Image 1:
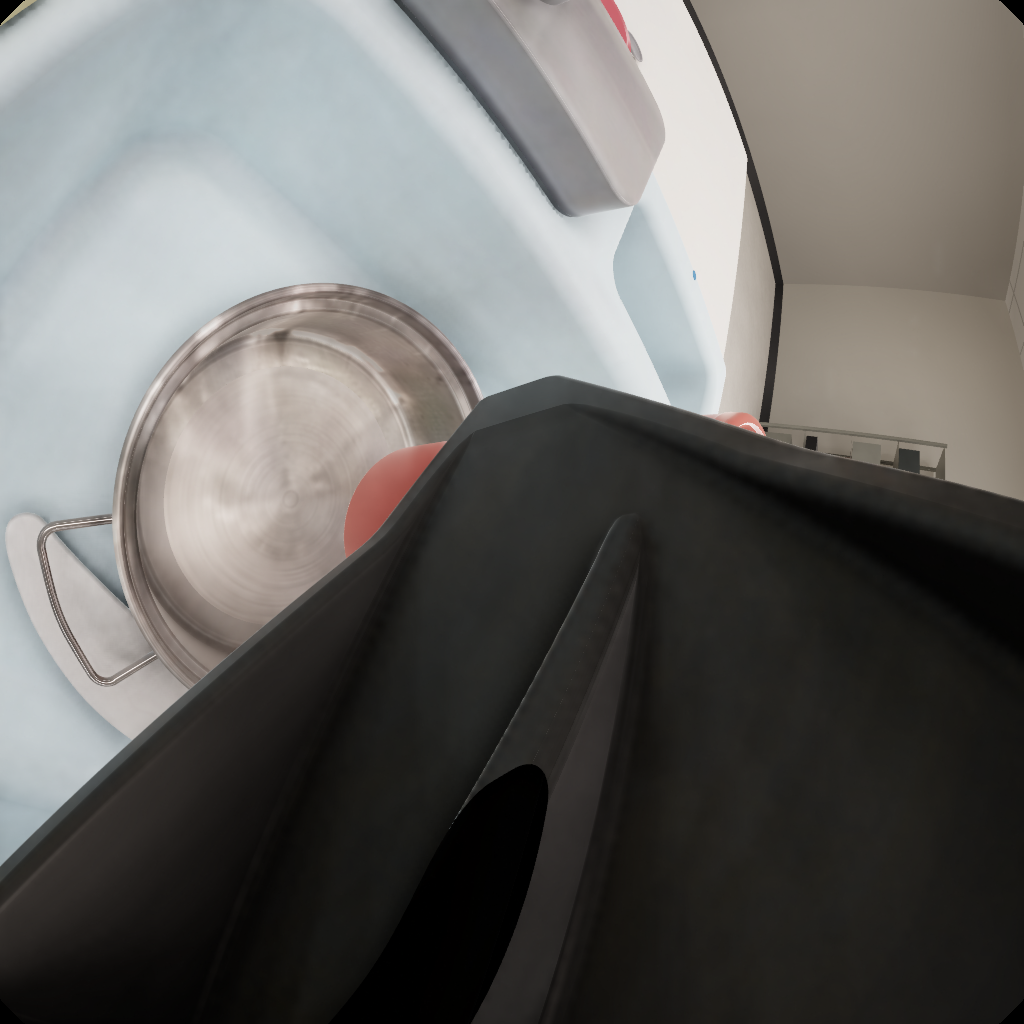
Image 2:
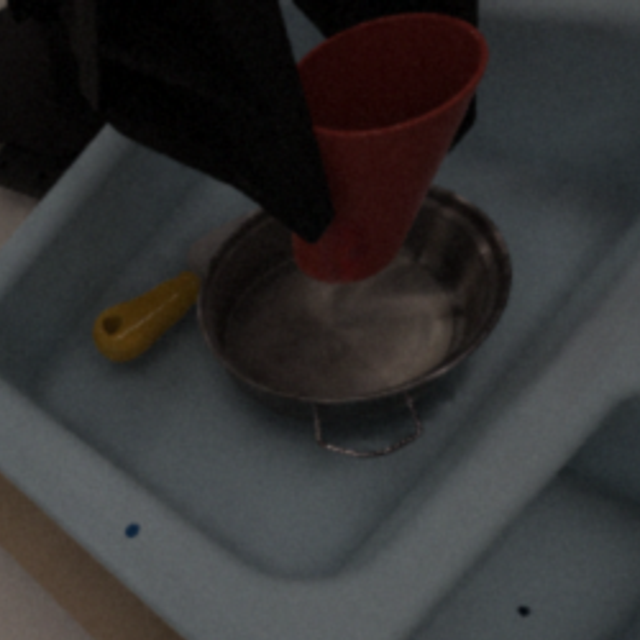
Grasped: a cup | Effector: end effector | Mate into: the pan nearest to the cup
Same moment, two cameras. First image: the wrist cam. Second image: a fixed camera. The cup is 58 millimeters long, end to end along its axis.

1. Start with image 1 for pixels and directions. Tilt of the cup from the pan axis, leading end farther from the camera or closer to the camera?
Farther
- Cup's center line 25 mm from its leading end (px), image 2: (356, 186)
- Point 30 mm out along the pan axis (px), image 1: (441, 544)
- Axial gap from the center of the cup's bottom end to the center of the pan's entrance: 20.8 mm
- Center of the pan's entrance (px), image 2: (336, 283)
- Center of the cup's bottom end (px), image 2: (344, 248)
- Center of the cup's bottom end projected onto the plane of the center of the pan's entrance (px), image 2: (338, 287)

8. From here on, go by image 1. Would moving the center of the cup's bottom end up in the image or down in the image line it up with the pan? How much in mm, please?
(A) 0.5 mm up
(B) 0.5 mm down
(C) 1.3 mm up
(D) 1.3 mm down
D

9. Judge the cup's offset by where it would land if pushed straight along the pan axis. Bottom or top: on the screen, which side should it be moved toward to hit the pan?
bottom
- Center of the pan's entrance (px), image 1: (347, 518)
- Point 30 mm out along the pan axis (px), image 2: (345, 224)

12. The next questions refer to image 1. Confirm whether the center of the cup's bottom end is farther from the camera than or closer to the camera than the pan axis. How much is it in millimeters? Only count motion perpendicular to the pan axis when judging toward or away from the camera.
1.4 mm farther

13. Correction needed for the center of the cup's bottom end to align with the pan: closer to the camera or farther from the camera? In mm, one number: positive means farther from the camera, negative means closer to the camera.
-1.4
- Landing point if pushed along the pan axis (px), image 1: (354, 513)
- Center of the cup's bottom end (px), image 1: (414, 529)
